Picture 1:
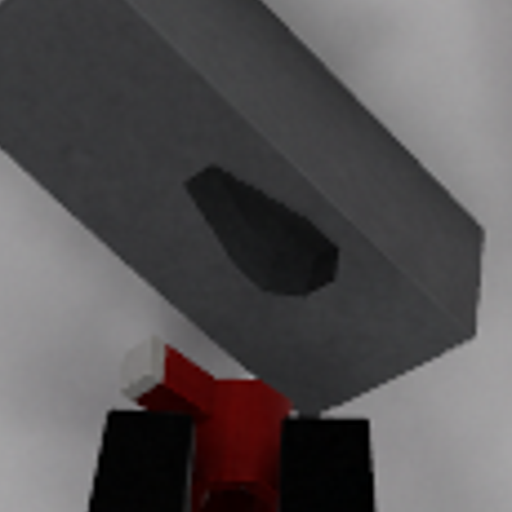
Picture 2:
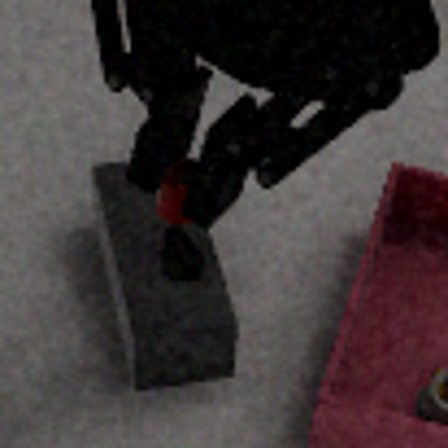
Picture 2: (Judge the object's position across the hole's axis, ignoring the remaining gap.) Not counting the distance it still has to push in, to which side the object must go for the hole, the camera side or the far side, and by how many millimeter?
To the far side, 2.5 mm.
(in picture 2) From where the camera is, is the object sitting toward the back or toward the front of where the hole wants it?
front
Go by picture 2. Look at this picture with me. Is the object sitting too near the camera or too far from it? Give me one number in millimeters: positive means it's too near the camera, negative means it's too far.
+2.5 mm
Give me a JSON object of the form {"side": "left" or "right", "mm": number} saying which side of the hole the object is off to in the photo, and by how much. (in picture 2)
{"side": "left", "mm": 2.1}
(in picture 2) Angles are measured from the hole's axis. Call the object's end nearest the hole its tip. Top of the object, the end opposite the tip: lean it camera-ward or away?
Away
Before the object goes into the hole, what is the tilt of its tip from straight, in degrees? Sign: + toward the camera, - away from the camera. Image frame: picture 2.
-6°
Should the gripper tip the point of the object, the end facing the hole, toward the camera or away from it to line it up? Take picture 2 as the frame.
Toward the camera
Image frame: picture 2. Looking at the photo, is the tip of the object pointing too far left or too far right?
It's pointing too far left.
